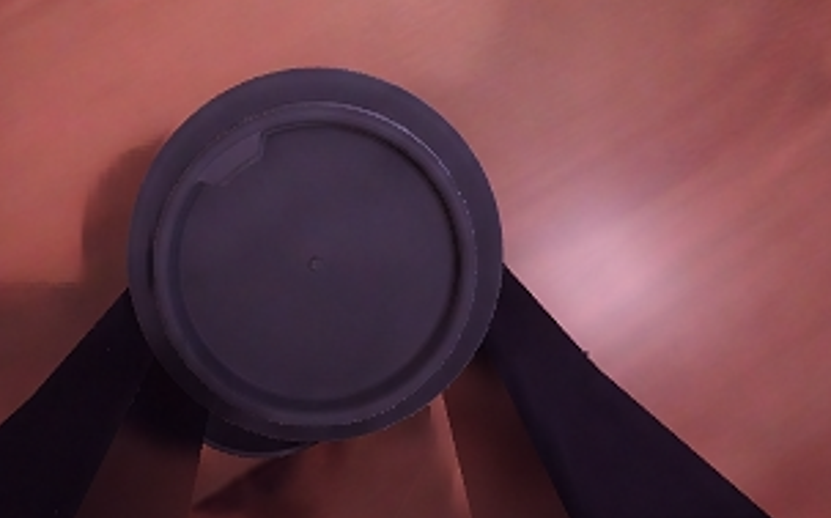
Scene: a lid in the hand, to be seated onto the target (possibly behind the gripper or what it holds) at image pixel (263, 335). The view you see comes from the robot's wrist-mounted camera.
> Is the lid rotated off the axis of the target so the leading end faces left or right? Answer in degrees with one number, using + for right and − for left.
-0.2
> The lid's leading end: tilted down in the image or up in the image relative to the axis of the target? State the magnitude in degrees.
up, 10.8 degrees
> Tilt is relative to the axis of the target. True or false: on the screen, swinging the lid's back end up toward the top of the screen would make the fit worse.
False
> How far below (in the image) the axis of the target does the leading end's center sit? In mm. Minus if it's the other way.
-11
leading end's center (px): (317, 251)
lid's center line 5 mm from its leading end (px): (316, 261)
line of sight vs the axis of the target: 6.9 degrees
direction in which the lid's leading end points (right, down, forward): [-0.05, -0.04, 1.00]
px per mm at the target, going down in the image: 7.9
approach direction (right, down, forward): [-0.05, 0.15, 0.99]
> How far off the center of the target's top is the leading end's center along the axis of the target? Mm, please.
Can't tell exactly from nearly end-on: about 21 to 33 mm. A look from the side would settle it.
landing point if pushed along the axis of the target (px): (321, 250)
